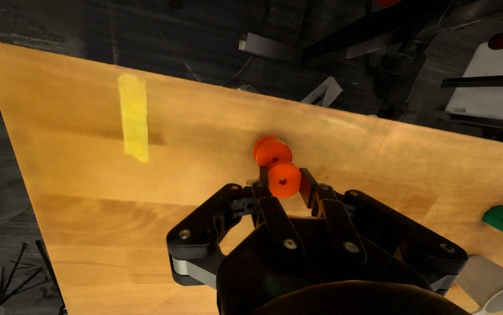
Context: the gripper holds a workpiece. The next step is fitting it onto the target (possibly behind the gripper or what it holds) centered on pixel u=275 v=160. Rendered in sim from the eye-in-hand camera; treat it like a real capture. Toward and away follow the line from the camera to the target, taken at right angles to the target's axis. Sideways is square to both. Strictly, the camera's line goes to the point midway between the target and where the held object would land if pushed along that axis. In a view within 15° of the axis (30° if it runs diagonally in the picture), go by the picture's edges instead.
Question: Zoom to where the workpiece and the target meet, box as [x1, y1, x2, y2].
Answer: [220, 100, 320, 200]
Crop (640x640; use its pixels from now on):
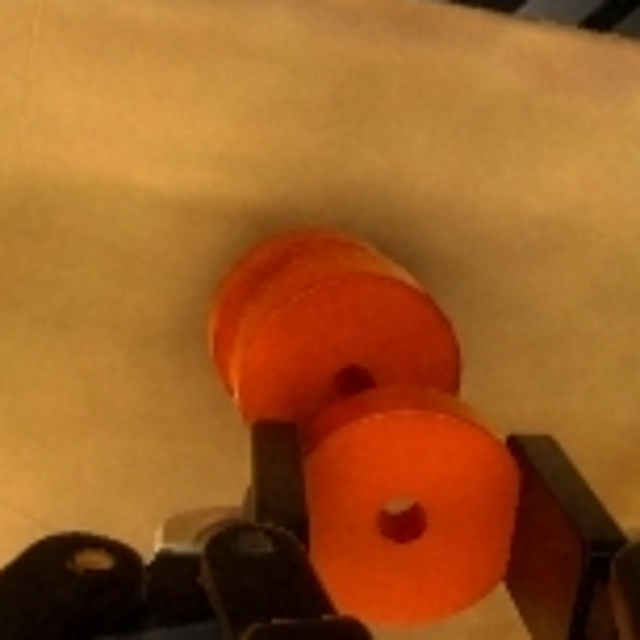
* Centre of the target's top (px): [352, 384]
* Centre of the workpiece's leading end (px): [395, 491]
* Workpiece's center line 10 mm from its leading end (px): [404, 522]
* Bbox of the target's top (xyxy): [238, 274, 463, 485]
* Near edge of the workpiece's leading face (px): [339, 397]
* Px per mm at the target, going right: 6.2
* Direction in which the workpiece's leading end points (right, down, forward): [0.03, -0.35, 0.94]
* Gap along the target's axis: 10.4 mm
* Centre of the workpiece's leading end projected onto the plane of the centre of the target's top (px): [377, 461]
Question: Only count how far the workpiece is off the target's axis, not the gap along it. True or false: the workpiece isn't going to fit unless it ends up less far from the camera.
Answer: True
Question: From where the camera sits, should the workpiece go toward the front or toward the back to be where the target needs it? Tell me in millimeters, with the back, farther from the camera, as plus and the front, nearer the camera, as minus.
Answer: -14.9 mm
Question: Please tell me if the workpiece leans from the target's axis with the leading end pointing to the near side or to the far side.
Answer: Far side
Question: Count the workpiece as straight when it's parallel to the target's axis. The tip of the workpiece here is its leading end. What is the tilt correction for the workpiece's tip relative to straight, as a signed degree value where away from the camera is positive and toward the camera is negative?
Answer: -6.0°
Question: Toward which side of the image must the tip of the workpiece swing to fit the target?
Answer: Left
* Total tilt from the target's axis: 8.7°
